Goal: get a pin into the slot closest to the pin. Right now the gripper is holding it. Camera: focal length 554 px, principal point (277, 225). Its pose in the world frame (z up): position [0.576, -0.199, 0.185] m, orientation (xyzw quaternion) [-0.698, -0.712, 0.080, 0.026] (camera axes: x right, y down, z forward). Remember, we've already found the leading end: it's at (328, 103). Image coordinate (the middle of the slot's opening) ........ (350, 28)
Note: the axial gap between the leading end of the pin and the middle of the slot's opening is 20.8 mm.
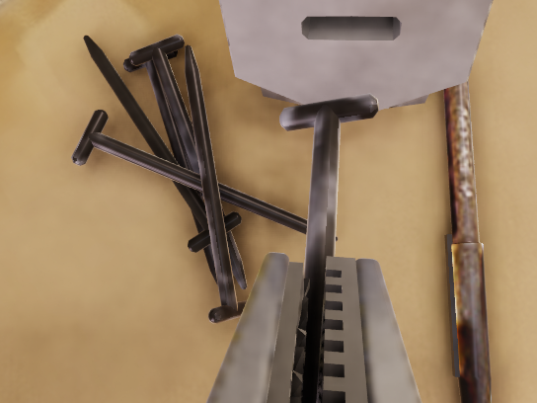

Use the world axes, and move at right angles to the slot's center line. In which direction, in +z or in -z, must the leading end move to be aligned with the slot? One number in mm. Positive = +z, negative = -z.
0.0

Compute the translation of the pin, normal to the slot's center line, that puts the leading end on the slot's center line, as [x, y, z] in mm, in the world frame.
[0.2, 3.5, 0.0]

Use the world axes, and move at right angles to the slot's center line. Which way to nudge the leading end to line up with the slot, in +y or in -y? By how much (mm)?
+y, 3.5 mm

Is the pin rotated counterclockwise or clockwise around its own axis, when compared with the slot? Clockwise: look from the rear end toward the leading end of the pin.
Counterclockwise

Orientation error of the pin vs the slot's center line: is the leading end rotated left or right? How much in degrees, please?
Left, 1°

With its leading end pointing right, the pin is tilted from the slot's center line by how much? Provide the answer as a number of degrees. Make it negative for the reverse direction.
-1

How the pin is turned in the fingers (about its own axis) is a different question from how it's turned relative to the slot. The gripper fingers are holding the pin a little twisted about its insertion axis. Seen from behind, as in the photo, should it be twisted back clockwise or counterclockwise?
Clockwise

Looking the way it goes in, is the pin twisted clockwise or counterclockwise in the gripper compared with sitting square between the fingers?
It's twisted counterclockwise in the gripper.

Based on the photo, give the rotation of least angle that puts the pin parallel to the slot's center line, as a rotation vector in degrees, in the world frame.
[0, 0, -1]

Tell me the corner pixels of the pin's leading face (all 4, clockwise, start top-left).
(278, 104), (375, 87), (379, 102), (285, 118)

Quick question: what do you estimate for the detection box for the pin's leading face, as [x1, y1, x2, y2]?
[278, 87, 379, 118]

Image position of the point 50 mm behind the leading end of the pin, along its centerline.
(314, 353)

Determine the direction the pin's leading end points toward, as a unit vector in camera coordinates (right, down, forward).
[0.09, -0.88, 0.46]

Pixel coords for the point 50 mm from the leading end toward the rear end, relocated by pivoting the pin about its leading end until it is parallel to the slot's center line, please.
(309, 352)

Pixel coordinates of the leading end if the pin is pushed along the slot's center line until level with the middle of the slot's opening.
(334, 28)
